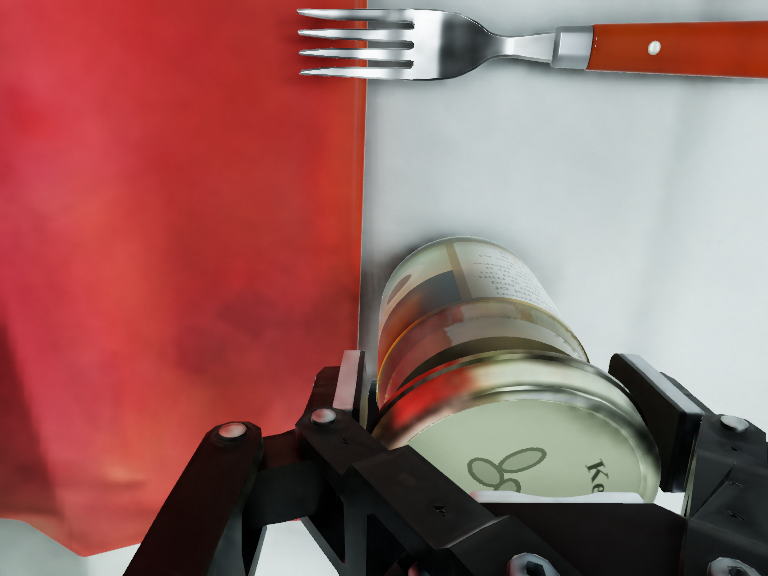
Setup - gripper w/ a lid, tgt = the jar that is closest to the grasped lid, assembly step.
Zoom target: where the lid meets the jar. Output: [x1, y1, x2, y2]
[230, 126, 680, 576]
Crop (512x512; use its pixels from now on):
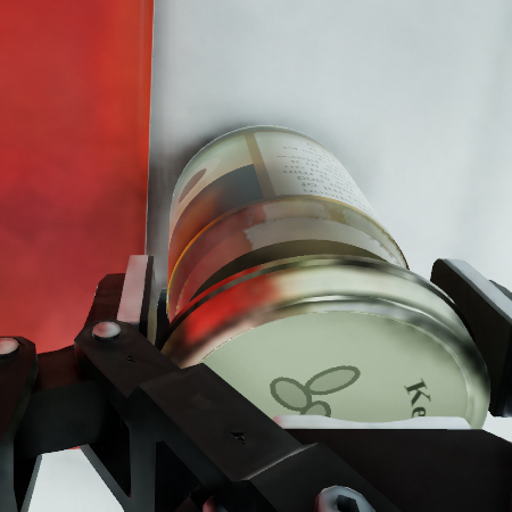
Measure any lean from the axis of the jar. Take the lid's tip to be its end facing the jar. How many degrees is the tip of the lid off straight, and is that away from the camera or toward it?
6°, toward the camera
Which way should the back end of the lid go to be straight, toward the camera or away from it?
Toward the camera, by 6°.
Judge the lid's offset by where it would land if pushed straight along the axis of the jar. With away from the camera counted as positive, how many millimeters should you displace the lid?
6.3 mm
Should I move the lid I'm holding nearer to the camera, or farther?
I should move it farther.
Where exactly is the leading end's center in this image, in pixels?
(308, 384)
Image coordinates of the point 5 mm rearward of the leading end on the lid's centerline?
(312, 401)
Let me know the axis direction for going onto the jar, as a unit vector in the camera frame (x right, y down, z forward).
[0.01, -0.39, 0.92]
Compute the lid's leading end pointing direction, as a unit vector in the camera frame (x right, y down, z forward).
[0.00, -0.49, 0.87]
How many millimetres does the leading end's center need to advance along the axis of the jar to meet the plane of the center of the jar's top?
19.5 mm
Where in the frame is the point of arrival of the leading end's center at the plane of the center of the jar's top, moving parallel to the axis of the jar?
(293, 332)
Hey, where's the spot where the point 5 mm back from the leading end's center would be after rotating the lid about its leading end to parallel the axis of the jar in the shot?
(312, 399)
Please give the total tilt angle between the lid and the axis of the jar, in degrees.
6°
